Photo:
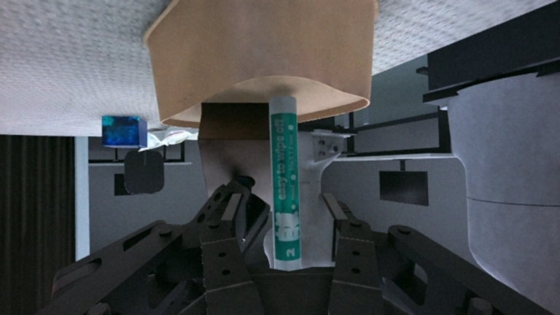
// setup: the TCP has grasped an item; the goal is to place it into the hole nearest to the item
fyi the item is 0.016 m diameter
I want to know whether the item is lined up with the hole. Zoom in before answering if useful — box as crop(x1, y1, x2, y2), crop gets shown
crop(180, 130, 280, 230)
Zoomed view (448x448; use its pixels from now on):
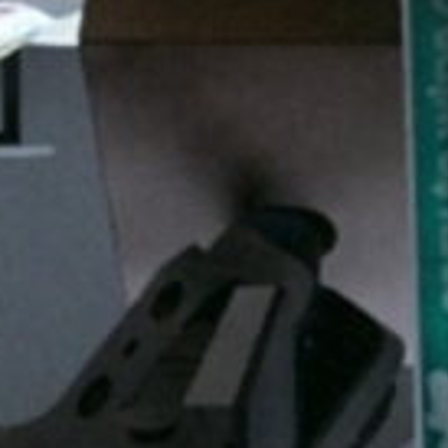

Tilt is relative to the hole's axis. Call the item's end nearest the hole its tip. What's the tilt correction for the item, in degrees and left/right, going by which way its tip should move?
6° left

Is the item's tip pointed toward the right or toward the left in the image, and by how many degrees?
Toward the right, 6°

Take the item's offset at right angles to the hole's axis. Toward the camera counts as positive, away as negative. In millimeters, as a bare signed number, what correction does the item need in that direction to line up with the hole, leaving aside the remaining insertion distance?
-2

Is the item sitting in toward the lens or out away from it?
in

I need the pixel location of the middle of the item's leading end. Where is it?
(274, 239)

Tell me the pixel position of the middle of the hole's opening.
(285, 237)

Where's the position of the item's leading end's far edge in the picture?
(274, 268)

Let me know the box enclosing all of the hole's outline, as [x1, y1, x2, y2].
[233, 205, 337, 268]

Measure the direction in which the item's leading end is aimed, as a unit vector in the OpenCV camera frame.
[0.01, -0.74, 0.67]

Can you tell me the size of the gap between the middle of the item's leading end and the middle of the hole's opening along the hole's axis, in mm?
2 mm

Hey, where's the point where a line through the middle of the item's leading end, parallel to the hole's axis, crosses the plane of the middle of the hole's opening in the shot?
(274, 232)
